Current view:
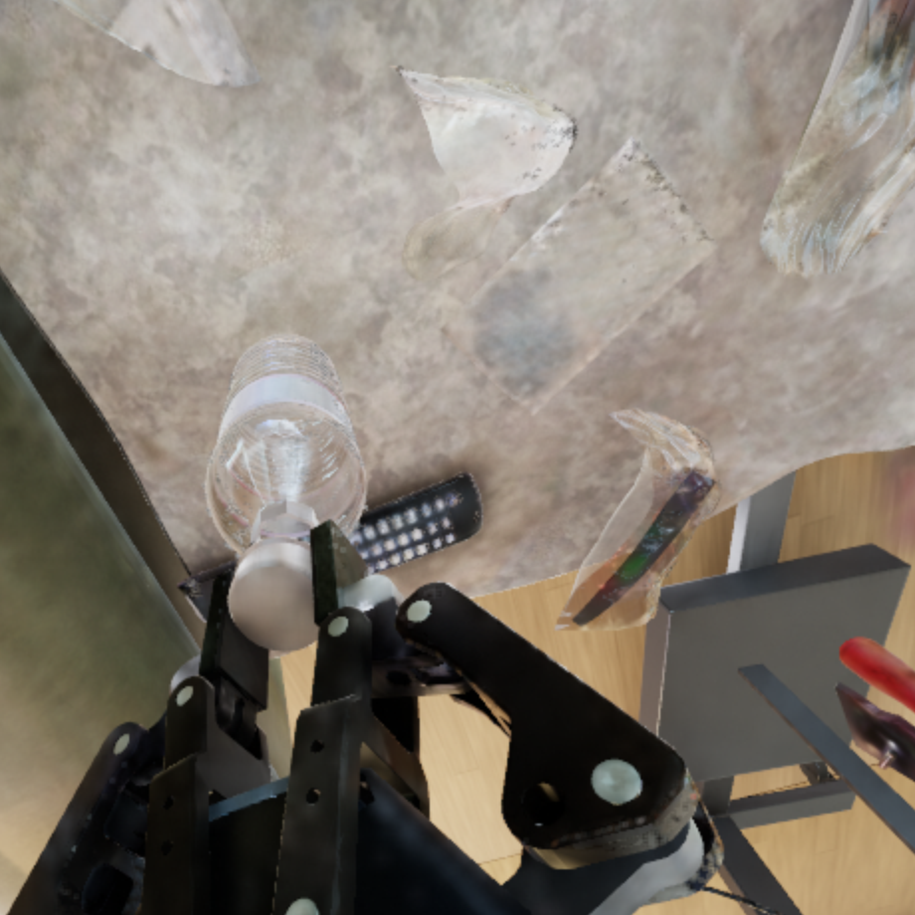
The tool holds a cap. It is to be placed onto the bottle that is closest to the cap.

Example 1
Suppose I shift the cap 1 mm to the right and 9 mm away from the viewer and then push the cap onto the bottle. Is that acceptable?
No. Swing the cap's rear end 13 degrees to the right and 5 degrees away from the viewer, pivoting on its leading end. Then make that move, and guide it straight on.
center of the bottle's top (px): [287, 544]
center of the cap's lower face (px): [286, 583]
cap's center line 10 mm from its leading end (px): [278, 602]
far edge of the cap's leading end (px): [286, 628]
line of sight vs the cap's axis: 33 degrees
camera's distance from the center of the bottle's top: 20.8 cm
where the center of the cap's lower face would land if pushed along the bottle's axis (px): [284, 521]
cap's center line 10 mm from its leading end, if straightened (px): [286, 604]
